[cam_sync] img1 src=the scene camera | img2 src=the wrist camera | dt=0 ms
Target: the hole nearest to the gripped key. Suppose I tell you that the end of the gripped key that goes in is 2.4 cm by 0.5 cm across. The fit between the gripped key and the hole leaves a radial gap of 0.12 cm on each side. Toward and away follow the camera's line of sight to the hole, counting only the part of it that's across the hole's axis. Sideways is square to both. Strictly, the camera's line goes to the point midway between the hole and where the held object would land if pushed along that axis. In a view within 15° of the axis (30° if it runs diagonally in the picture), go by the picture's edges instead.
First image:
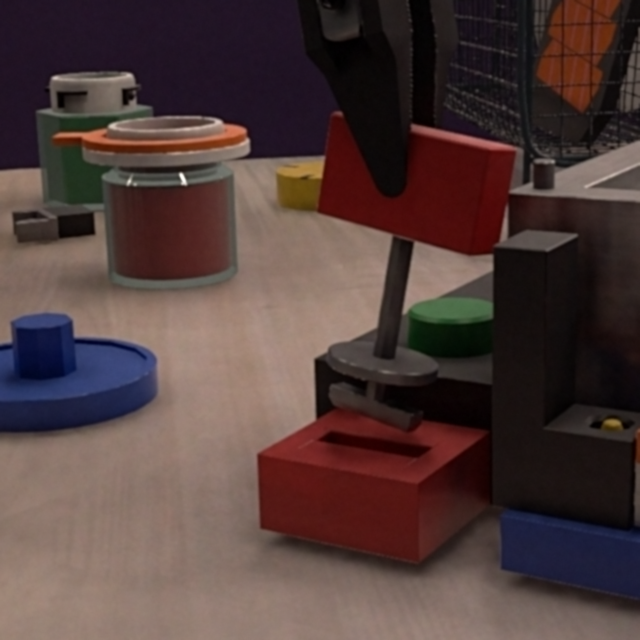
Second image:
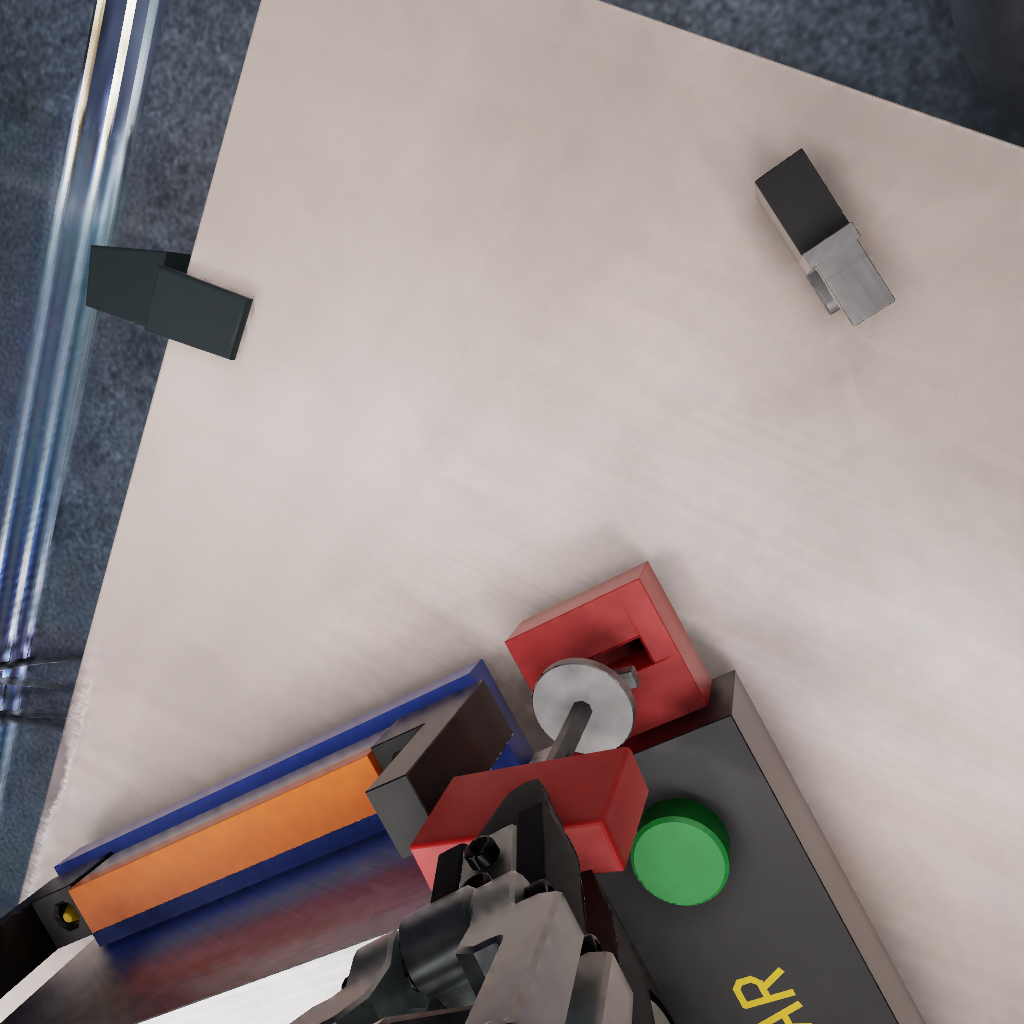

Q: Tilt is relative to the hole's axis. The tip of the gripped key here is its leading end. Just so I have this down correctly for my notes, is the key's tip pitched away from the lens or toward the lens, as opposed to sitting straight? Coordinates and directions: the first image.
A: Toward

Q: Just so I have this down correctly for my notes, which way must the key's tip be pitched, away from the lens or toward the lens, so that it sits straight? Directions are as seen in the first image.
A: Away

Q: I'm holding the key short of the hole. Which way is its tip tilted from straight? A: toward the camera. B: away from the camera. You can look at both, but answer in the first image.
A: A

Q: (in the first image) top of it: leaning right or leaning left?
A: right

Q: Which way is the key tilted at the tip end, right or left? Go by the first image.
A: Left
